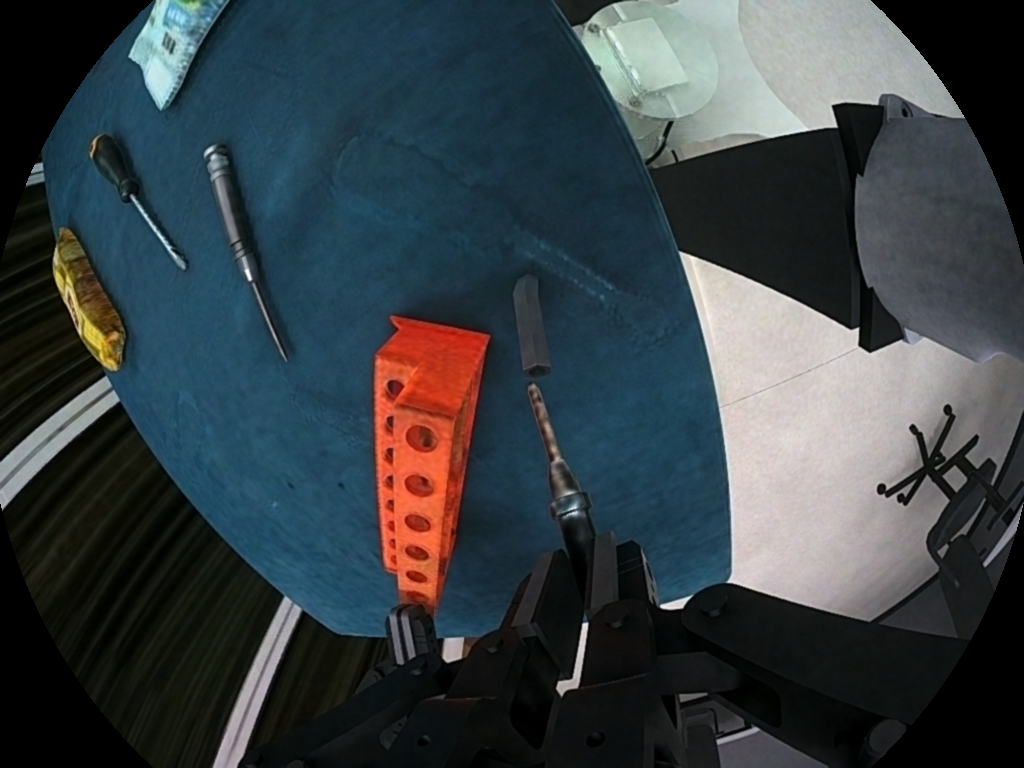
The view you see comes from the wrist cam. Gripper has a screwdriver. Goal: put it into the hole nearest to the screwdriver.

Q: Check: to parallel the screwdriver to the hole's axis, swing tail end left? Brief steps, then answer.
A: Leading end at (531, 383)
50 mm back along its center line: (570, 505)
If it were straight, that would be at (548, 513)
The difference has a component of 22.2 px right
At about 2.94 px/mm, that's 22.2 / 2.94 = 7.6 mm
Its tail end leans asin(7.6 / 50) = 9° that way, so its leading end points left
Answer: yes
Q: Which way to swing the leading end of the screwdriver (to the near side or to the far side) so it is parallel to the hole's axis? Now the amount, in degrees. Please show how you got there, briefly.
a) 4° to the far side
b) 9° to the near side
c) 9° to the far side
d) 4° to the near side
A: If it were straight, the screwdriver would be seen about 67° from end-on
It's seen about 58° from end-on
Its tail end leans 67 - 58 = 9° to the near side, so its leading end points to the far side
Answer: b
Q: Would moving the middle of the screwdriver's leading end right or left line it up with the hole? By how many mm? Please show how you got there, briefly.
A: Leading end at (531, 383), hole at (537, 371)
Gap along the axis ≈ 5.1 mm
Pushed straight in, it lands at (529, 371)
Its miss has a component of 7.4 px left
Scale that way ≈ 2.52 px/mm
Offset = 7.4 / 2.52 = 2.9 mm
Answer: 2.9 mm right
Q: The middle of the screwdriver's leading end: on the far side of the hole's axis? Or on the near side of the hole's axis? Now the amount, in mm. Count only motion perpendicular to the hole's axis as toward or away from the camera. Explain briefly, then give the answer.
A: Leading end at (531, 383), hole at (537, 371)
Gap along the axis ≈ 5.1 mm
Pushed straight in, it lands at (529, 371)
Its miss has a component of 1.5 px to the near side
Scale that way ≈ 1.07 px/mm
Offset = 1.5 / 1.07 = 1.4 mm
Answer: 1.4 mm to the near side
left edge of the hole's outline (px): (528, 373)
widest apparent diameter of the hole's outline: 17 px
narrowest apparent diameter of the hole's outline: 7 px
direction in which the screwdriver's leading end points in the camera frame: [-0.23, -0.81, 0.54]
